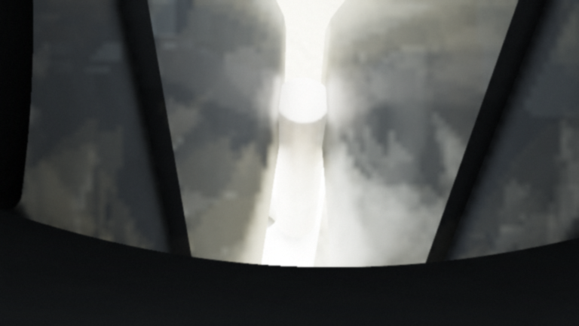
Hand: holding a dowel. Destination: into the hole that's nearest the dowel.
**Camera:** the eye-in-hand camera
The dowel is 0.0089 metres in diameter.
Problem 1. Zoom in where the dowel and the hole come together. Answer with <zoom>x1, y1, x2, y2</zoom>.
<zoom>210, 100, 390, 280</zoom>
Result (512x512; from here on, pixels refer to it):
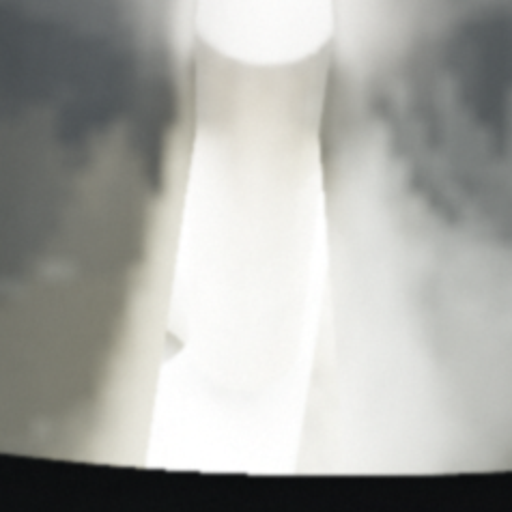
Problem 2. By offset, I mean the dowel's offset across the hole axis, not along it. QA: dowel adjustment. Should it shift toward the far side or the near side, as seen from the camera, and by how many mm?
Far side, 4 mm
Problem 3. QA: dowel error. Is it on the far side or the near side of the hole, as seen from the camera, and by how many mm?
Near side, 4 mm
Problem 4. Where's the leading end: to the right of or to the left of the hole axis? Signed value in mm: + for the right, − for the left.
9
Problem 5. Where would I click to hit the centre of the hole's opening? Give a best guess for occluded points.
x=135, y=310
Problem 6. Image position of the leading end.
x=244, y=340
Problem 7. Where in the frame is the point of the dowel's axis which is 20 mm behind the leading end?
x=251, y=225
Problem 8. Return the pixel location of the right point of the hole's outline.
x=198, y=310
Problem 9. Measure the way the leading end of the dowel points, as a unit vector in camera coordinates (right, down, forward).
[-0.01, 0.48, 0.88]
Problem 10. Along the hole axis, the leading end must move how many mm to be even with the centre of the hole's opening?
4 mm
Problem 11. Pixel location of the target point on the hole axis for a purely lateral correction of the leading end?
x=133, y=293
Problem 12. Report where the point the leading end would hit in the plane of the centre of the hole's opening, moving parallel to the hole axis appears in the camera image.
x=243, y=357
